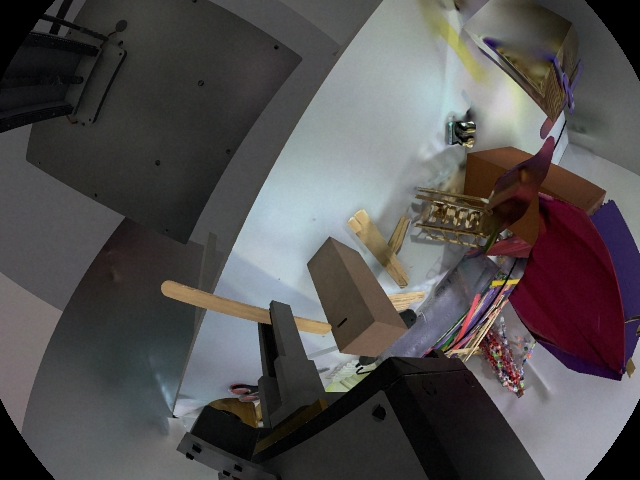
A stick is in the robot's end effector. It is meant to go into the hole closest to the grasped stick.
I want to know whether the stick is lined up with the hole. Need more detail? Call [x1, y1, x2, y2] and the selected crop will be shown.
[270, 270, 370, 370]
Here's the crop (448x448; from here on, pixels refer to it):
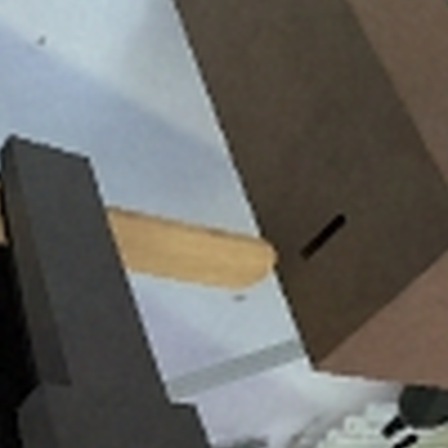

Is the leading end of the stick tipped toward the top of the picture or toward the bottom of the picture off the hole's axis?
up

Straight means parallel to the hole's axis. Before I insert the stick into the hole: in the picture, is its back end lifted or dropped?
Dropped

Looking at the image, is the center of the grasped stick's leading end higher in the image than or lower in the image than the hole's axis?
lower

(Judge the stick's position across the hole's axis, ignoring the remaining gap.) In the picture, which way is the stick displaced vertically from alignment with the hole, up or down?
Down

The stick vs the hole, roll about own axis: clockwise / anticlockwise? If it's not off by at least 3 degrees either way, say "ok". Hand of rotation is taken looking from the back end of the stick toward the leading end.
anticlockwise

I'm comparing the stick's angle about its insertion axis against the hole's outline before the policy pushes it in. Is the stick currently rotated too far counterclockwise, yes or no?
Yes.

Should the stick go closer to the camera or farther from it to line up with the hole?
Closer

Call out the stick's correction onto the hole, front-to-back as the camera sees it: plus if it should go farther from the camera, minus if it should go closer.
-8.0 mm
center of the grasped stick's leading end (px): (270, 268)
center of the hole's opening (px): (322, 237)
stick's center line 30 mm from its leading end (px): (122, 240)
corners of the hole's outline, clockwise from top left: (299, 252), (342, 211), (346, 222), (303, 263)
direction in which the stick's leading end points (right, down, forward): [0.79, 0.35, 0.50]
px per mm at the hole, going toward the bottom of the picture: 5.8
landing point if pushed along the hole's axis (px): (281, 270)
